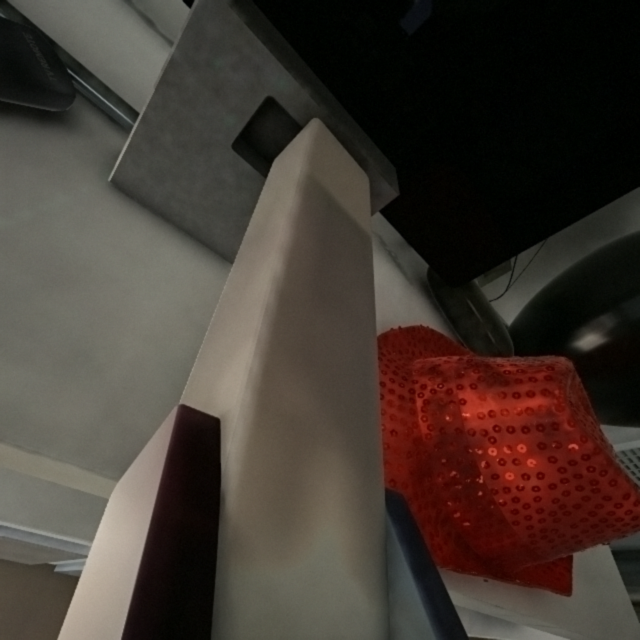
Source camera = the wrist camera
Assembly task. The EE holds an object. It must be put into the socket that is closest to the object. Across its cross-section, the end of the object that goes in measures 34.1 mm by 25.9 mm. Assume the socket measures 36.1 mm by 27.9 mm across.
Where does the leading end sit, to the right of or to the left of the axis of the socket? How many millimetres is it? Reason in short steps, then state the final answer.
Leading end at [322, 168], socket at [282, 154]
Gap along the axis ≈ 2.3 mm
Pushed straight in, it lands at [322, 166]
Its miss has a component of 41.6 px to the right
Scale that way ≈ 2.36 px/mm
Offset = 41.6 / 2.36 = 17.6 mm
Final answer: right, 17.6 mm
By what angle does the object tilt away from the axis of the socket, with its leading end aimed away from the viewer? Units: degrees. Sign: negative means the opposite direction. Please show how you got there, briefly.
If it were straight, the object would be seen about 25° from end-on
It's seen about 24° from end-on
Its back end leans 25 - 24 = 1° toward the viewer, so its leading end points away from the viewer
Final answer: 1
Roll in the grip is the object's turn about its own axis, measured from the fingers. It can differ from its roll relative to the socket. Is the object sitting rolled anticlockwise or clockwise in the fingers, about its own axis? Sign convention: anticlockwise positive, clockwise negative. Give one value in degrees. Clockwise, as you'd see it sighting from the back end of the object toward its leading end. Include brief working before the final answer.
Across its leading end, its midline runs from [295, 138] to [346, 194]
Square in the fingers, that would run from [292, 142] to [349, 192]
So it's rolled about 6° clockwise
Final answer: -6
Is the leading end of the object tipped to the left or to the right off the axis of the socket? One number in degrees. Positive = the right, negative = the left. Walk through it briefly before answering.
Leading end at [322, 168]
50 mm back along its center line: [310, 233]
If it were straight, that would be at [312, 236]
The difference has a component of 2.5 px to the left
At about 3.03 px/mm, that's 2.5 / 3.03 = 0.8 mm
Its back end leans asin(0.8 / 50) = 1° that way, so its leading end points to the right
Final answer: 1
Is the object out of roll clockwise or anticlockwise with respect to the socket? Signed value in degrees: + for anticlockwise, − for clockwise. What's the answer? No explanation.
-2
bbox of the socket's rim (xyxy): [229, 92, 335, 203]
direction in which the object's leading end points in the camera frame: [0.08, -0.73, 0.67]
